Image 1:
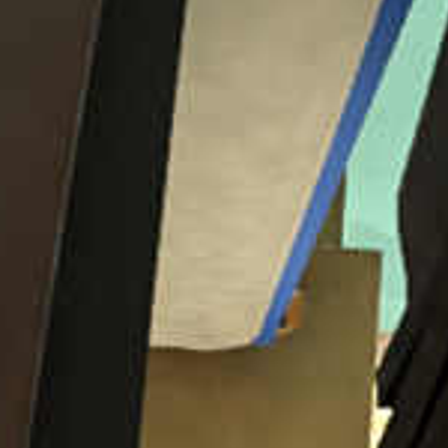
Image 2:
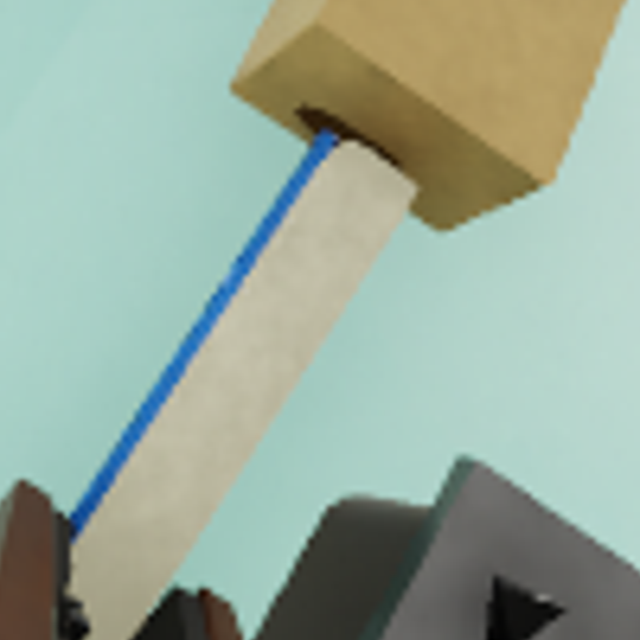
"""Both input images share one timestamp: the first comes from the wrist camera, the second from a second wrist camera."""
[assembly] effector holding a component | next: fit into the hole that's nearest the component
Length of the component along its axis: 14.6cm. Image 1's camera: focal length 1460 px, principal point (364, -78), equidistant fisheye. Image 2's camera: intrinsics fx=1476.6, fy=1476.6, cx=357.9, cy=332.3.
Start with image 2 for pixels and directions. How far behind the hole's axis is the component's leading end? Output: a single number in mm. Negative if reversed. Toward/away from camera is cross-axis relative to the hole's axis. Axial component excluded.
-1.9
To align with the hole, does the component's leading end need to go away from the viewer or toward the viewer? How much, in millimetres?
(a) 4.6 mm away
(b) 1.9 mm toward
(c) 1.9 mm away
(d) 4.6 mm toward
c
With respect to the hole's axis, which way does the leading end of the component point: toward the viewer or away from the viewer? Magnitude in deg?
16° toward
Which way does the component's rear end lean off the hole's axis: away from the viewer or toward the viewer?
away
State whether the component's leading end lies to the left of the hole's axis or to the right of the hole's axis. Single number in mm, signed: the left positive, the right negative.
-2.9
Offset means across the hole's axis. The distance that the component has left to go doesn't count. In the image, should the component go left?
Yes
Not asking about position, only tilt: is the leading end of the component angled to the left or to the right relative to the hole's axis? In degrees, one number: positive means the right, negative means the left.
+8
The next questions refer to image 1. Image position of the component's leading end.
(196, 331)
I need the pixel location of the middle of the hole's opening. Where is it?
(222, 304)
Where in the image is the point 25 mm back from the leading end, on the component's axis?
(223, 228)
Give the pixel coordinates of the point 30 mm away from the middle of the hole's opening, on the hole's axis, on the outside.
(234, 295)
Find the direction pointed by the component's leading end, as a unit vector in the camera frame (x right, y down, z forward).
[-0.18, 0.55, 0.82]
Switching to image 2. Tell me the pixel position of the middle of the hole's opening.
(351, 143)
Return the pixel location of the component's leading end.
(373, 156)
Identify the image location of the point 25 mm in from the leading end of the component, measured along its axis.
(251, 345)
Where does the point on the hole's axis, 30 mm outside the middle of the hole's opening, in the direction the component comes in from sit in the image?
(244, 372)
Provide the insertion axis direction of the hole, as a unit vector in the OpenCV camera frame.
[0.37, -0.85, 0.38]
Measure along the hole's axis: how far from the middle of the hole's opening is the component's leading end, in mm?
1.3 mm
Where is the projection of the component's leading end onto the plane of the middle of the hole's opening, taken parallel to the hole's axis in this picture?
(377, 147)
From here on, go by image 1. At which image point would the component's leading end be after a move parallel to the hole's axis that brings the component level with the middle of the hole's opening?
(196, 331)
